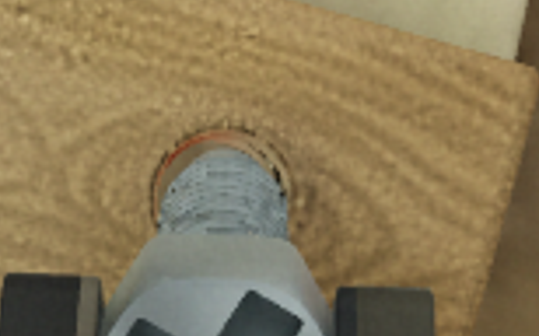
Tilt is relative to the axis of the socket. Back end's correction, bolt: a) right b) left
a
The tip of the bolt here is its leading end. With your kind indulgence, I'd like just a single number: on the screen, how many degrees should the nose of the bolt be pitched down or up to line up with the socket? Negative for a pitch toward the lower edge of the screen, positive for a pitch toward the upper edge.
-18.7°
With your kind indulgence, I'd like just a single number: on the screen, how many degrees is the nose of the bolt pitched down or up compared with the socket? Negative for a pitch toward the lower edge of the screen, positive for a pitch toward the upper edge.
+18.7°
